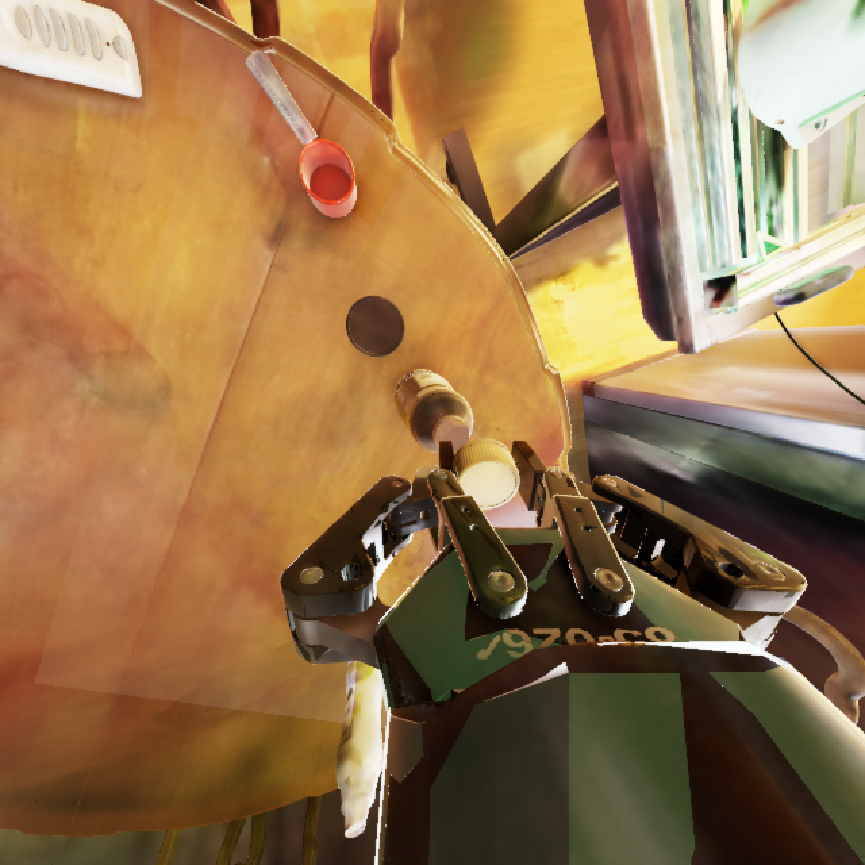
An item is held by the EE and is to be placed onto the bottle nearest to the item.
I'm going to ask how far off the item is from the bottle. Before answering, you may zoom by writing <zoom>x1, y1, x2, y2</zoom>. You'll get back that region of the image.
<zoom>410, 390, 550, 530</zoom>
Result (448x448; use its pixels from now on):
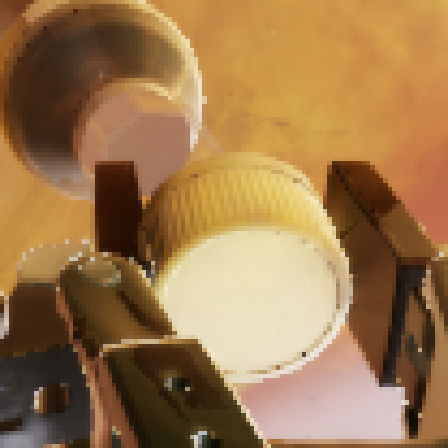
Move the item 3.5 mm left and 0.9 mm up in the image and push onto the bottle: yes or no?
No. Swing the item's tail end 9° right and 12° up in the image, pivoting on its leading end. Then make that move, and guide it straight on.
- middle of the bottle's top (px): [159, 169]
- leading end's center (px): [230, 236]
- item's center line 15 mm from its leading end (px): [245, 289]
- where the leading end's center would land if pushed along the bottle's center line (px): [175, 172]
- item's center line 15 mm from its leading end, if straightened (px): [261, 271]
